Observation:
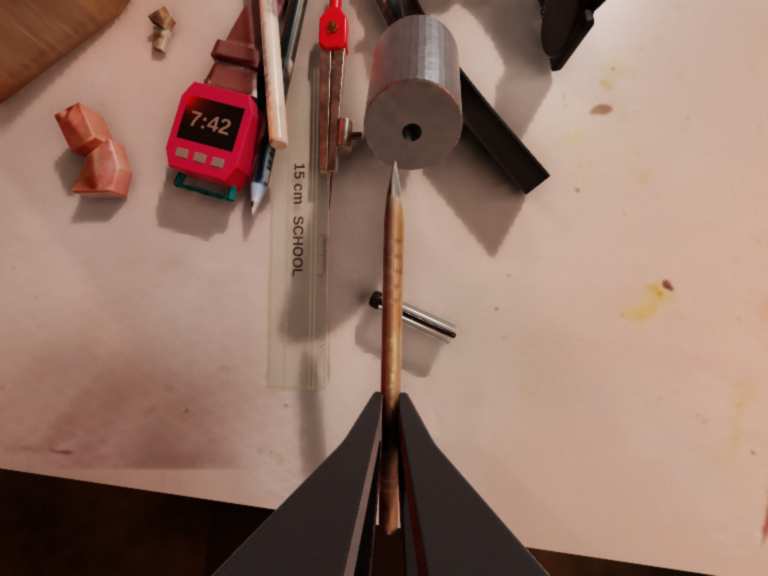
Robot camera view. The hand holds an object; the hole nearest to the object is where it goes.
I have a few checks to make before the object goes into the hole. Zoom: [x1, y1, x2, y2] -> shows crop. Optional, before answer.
[340, 90, 490, 240]
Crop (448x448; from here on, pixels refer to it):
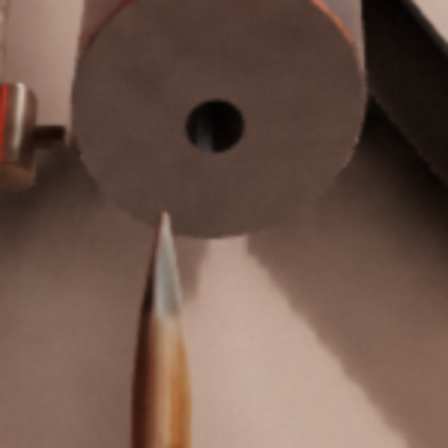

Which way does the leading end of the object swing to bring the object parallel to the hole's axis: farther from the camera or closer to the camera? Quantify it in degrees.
26° farther

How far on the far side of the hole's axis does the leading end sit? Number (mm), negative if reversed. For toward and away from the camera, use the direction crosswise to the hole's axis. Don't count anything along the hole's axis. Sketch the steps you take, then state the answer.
Leading end at (163, 213), hole at (214, 127)
Gap along the axis ≈ 15.1 mm
Pushed straight in, it lands at (170, 122)
Its miss has a component of 3.6 px closer to the camera
Scale that way ≈ 7.38 px/mm
Offset = 3.6 / 7.38 = 0.5 mm
So: -0.5

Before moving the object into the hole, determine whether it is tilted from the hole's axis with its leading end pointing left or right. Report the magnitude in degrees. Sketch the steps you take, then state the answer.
Leading end at (163, 213)
20 mm back along its center line: (160, 388)
If it were straight, that would be at (153, 353)
The difference has a component of 6.1 px right
At about 8.89 px/mm, that's 6.1 / 8.89 = 0.7 mm
Its tail end leans asin(0.7 / 20) = 2° that way, so its leading end points left
So: 2° left

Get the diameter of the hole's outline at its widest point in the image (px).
59

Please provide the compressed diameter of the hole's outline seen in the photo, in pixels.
52

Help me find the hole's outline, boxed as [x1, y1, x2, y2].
[186, 100, 244, 152]

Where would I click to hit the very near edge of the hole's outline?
(217, 99)

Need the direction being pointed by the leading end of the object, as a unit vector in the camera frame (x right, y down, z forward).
[0.02, -1.00, -0.07]
